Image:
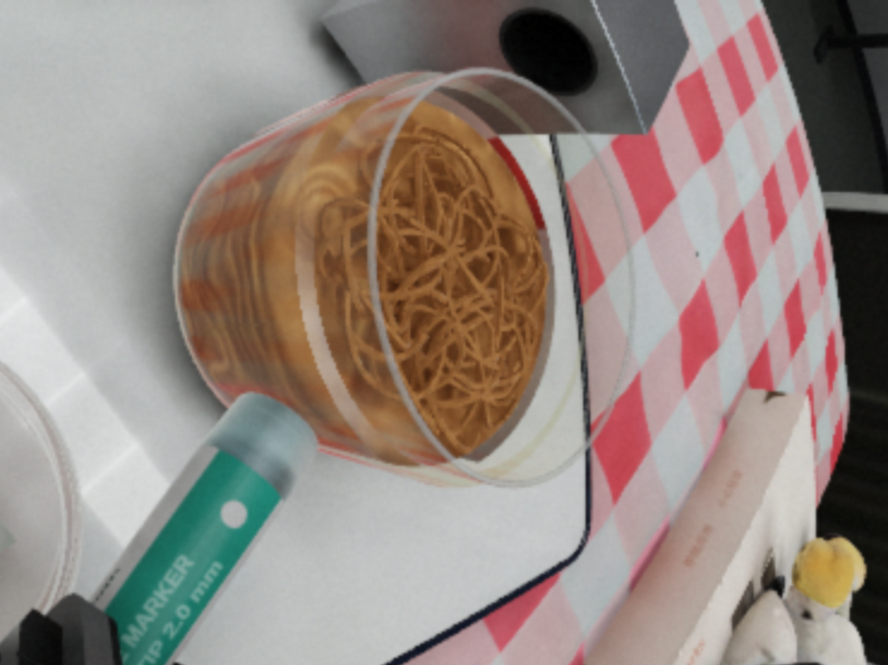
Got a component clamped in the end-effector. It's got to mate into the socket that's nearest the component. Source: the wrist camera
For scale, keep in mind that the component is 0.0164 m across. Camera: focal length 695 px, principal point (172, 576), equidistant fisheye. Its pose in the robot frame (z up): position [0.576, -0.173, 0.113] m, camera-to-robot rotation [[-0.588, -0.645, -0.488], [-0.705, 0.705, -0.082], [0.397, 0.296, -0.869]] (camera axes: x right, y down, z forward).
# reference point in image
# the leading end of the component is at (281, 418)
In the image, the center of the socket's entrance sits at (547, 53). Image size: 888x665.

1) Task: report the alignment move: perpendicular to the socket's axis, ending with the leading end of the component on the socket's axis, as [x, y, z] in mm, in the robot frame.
[5.0, 0.9, 8.3]

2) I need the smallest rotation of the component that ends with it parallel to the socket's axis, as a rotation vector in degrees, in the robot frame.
[-4, -1, 1]

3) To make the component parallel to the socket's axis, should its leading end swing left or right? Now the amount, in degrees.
1 degree right

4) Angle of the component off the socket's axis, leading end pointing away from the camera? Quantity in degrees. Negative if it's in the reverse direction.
4

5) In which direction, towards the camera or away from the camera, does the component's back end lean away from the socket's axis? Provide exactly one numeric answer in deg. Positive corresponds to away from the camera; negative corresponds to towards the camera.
-4

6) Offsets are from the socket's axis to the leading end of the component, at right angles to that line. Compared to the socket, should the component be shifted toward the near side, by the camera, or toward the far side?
Toward the near side, 10 mm.

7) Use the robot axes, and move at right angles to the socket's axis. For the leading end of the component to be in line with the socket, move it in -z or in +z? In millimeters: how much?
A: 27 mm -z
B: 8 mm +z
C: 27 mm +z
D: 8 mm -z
B

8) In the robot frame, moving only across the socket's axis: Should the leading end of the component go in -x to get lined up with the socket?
no

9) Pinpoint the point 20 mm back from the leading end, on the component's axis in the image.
(211, 517)

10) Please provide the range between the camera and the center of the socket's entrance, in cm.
16.4 cm

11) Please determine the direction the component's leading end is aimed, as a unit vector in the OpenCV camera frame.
[0.58, -0.81, 0.07]

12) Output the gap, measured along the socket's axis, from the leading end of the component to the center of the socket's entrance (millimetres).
101

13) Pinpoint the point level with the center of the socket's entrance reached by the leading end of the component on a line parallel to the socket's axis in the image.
(530, 79)

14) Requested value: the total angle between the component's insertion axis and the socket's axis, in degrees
4
